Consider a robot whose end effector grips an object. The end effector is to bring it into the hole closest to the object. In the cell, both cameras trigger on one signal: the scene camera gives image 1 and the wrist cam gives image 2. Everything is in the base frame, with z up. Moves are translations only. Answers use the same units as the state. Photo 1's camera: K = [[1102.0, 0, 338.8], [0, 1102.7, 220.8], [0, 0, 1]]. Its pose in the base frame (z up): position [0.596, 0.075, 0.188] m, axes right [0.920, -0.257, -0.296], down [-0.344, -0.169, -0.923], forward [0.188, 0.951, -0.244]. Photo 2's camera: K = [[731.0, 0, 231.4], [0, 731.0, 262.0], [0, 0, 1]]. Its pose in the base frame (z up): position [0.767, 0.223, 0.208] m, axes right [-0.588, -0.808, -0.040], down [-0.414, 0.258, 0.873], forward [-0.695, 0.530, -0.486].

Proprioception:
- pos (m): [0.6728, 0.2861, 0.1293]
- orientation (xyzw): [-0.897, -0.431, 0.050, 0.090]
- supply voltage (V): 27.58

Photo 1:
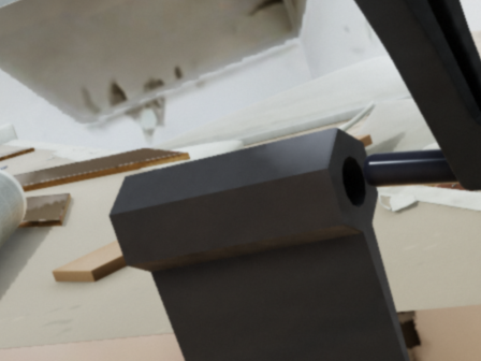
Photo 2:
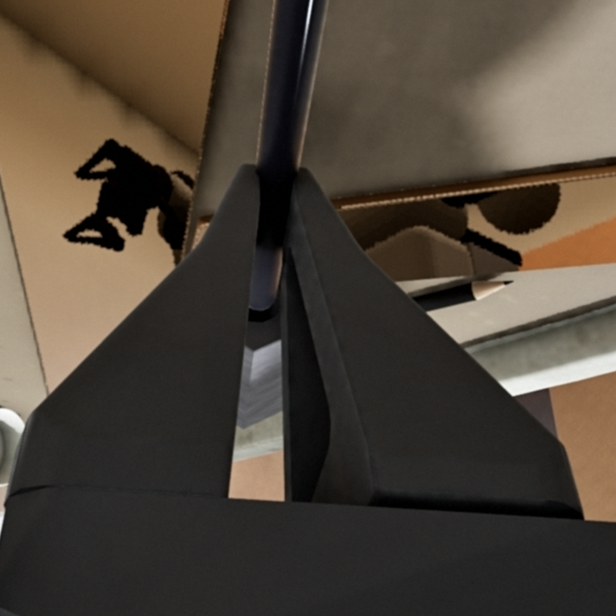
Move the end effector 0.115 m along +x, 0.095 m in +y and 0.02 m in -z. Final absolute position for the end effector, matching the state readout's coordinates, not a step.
[0.7878, 0.3811, 0.1093]
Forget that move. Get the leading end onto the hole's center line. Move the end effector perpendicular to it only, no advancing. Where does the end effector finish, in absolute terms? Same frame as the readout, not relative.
[0.6728, 0.2861, 0.1274]
